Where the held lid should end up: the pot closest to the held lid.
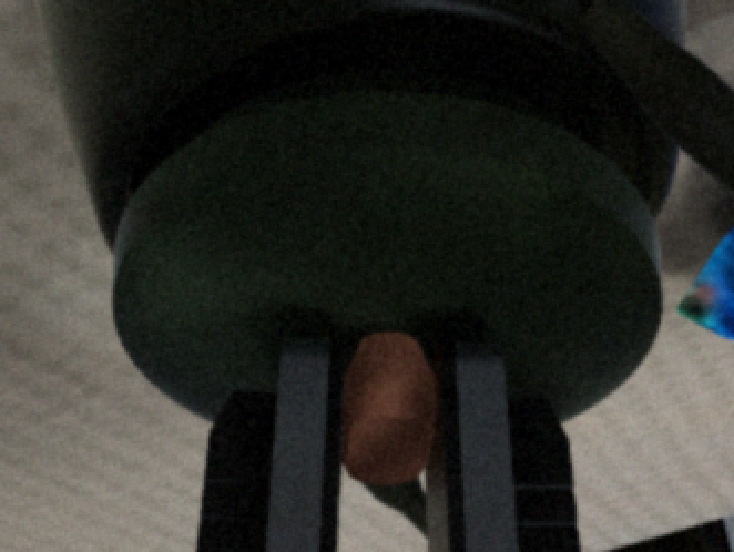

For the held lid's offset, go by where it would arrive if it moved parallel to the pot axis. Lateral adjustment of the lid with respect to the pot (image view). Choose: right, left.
Right

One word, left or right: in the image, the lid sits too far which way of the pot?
left

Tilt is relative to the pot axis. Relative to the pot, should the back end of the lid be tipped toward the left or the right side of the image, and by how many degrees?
Toward the right side, 6 degrees

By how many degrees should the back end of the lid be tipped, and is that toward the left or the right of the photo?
6°, toward the right.

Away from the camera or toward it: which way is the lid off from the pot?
toward
